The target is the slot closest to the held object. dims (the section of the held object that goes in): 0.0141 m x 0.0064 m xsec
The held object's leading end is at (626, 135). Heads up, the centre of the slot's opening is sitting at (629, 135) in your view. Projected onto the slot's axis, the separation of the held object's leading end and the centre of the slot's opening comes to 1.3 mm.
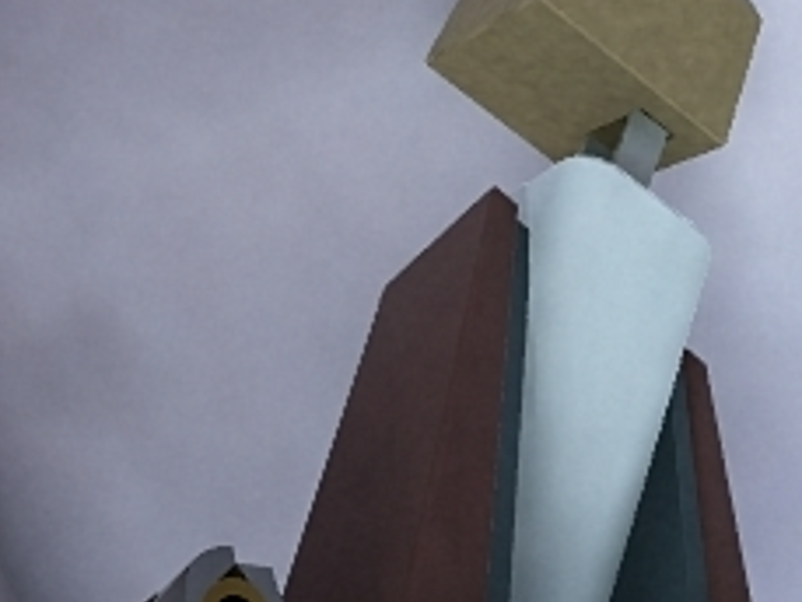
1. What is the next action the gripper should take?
Swing the held object's rear end 2.7° to the far side, pivoting on its leading end. Turn it 5.4° clockwise, as seen from its rear end. Move the held object 1.9 mm to the far side. Then slide it straight in.

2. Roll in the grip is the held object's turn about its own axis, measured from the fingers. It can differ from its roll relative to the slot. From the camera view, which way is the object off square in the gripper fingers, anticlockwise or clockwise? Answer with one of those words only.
anticlockwise

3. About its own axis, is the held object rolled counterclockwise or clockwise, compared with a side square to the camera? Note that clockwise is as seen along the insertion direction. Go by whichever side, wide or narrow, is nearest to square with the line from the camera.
Clockwise
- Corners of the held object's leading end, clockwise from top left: (586, 138), (635, 106), (669, 132), (618, 162)
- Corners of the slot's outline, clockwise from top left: (584, 133), (642, 108), (677, 136), (618, 159)
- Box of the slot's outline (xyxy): [584, 108, 677, 159]
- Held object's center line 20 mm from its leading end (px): (578, 258)
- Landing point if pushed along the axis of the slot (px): (629, 127)
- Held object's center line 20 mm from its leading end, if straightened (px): (579, 262)
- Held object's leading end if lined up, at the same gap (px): (627, 142)
